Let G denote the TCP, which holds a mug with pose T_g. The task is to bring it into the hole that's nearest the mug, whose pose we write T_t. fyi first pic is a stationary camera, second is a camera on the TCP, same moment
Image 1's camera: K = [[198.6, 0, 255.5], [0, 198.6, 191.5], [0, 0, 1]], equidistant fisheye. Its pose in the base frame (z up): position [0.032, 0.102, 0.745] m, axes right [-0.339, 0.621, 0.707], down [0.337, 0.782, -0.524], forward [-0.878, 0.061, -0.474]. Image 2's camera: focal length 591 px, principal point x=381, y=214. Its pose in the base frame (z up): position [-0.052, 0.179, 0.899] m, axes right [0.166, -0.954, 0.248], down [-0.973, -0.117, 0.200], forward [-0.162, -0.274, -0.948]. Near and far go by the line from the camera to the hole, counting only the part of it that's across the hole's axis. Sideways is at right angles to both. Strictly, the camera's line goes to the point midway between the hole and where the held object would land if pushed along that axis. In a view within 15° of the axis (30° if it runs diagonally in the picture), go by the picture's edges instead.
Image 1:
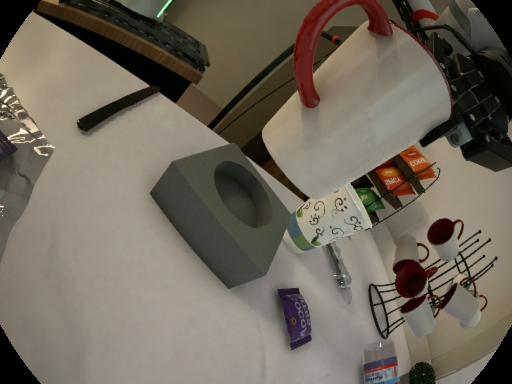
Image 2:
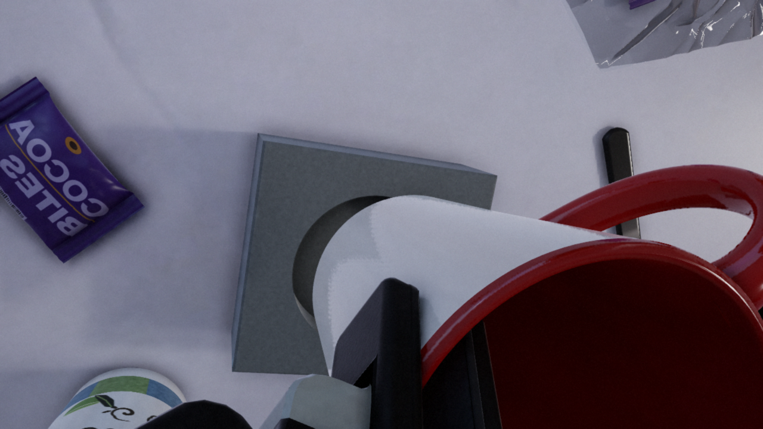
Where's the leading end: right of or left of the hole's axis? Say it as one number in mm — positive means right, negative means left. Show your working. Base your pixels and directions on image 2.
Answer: Leading end at x=404, y=286, hole at x=372, y=273
Gap along the axis ≈ 54.3 mm
Pushed straight in, it lands at x=369, y=247
Its miss has a component of 2.5 px left
Scale that way ≈ 2.2 px/mm
Offset = 2.5 / 2.2 = 1.1 mm
=> -1.1
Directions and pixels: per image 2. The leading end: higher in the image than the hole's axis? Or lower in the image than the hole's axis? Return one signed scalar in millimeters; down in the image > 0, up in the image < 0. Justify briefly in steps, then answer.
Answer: Leading end at x=404, y=286, hole at x=372, y=273
Gap along the axis ≈ 54.3 mm
Pushed straight in, it lands at x=369, y=247
Its miss has a component of 26.4 px up in the image
Scale that way ≈ 2.17 px/mm
Offset = 26.4 / 2.17 = 12.2 mm
=> -12.2
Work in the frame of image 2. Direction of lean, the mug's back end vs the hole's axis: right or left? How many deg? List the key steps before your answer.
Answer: Leading end at x=404, y=286
50 mm back along its center line: x=463, y=343
If it were straight, that would be at x=456, y=344
The difference has a component of 6.4 px right
At about 3.45 px/mm, that's 6.4 / 3.45 = 1.9 mm
Its back end leans asin(1.9 / 50) = 2° that way, so its leading end points left
=> right, 2°
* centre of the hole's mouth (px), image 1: x=245, y=192
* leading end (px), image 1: x=293, y=162
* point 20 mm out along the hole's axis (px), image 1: x=262, y=180
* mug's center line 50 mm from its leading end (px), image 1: x=347, y=119
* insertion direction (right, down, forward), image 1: [-0.71, 0.52, 0.47]
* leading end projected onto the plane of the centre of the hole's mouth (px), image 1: x=242, y=200
